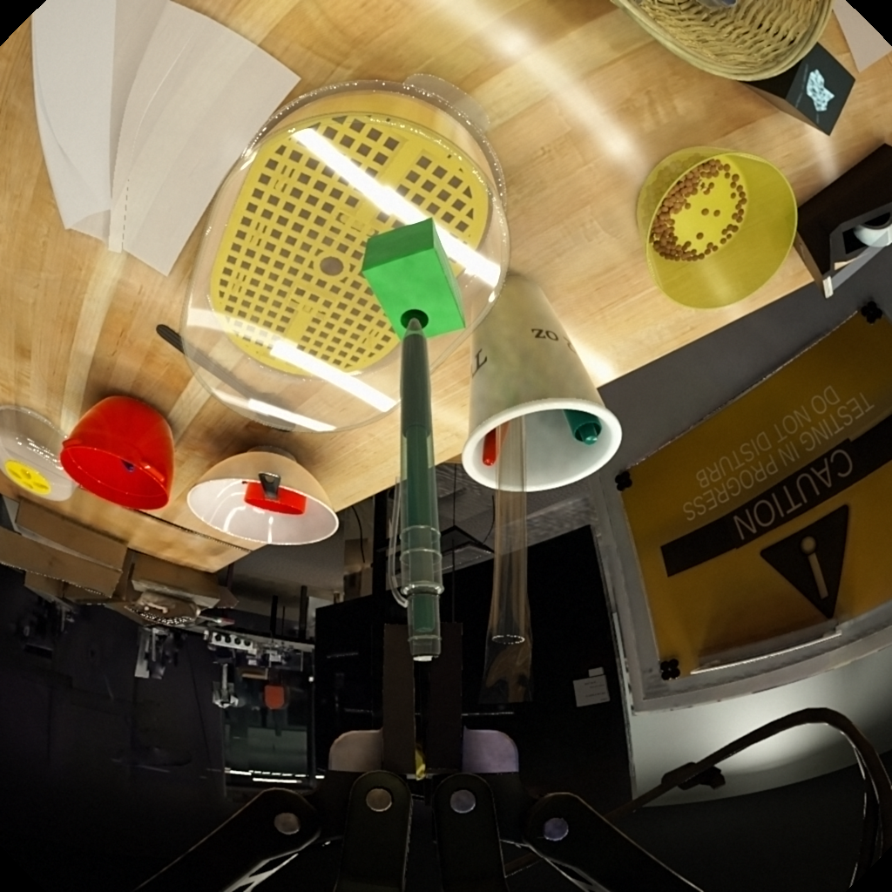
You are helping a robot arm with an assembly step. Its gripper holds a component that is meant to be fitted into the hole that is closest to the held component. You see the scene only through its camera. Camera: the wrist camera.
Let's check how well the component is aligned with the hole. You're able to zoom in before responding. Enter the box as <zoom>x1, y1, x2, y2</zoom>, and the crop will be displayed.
<zoom>360, 250, 490, 380</zoom>
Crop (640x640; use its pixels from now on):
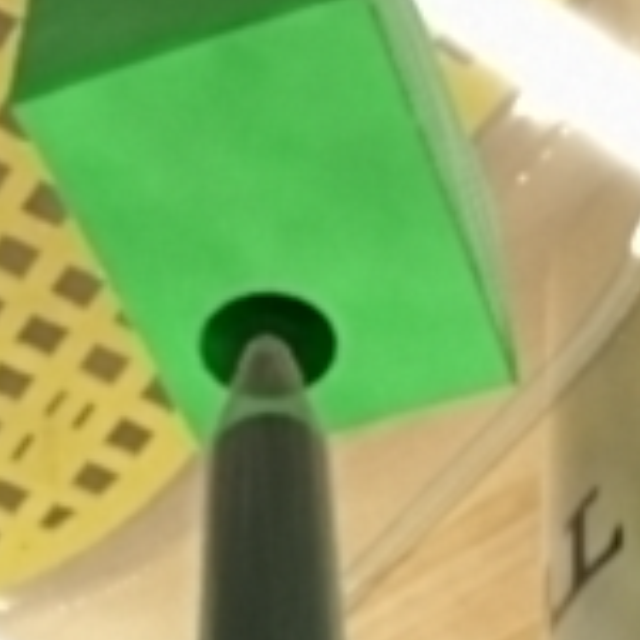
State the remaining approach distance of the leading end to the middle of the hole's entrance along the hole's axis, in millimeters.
10 mm
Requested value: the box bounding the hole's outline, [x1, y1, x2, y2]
[197, 291, 337, 398]
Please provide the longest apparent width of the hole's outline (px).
140 px
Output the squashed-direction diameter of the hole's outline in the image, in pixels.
107 px
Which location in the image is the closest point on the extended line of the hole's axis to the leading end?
[267, 413]
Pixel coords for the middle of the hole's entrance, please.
[267, 346]
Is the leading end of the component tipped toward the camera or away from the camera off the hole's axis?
away
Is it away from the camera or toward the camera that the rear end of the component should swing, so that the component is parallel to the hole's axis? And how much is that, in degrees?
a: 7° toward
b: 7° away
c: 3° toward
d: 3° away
b
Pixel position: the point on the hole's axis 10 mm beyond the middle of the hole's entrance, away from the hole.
[267, 413]
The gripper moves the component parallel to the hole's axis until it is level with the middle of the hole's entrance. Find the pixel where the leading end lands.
[267, 278]
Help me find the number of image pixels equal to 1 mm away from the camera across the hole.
8.0
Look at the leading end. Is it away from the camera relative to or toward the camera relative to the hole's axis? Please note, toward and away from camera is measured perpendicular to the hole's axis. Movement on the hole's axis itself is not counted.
toward
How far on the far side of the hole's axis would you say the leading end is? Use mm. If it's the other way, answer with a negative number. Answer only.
-8
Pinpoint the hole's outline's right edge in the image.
[337, 346]
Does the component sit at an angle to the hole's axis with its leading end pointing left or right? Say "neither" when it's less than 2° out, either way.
neither
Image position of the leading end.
[266, 344]
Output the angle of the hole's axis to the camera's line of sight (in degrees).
39°
